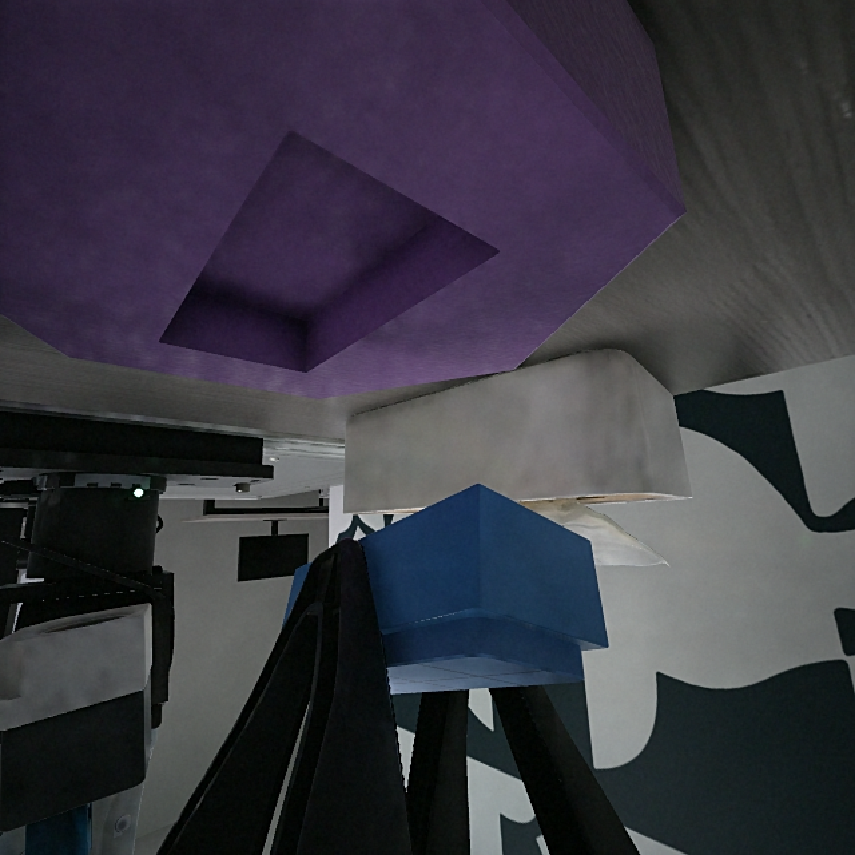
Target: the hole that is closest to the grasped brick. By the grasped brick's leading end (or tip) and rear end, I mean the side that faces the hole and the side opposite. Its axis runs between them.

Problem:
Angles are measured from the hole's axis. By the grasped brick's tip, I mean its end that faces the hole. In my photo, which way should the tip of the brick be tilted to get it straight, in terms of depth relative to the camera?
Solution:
Toward the camera
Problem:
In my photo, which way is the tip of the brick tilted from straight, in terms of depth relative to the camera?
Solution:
Away from the camera
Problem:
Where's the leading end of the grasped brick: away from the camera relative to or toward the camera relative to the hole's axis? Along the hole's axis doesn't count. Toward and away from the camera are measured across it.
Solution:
Away
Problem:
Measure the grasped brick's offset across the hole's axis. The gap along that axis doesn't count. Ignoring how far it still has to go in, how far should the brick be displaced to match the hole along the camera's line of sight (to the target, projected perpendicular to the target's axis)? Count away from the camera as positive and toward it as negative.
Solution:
-26.0 mm
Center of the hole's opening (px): (301, 304)
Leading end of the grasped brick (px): (424, 556)
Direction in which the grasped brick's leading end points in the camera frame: [0.06, -0.80, 0.60]
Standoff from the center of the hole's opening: 47.1 mm
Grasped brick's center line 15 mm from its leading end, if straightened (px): (427, 628)
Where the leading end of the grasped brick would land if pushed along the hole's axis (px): (417, 358)
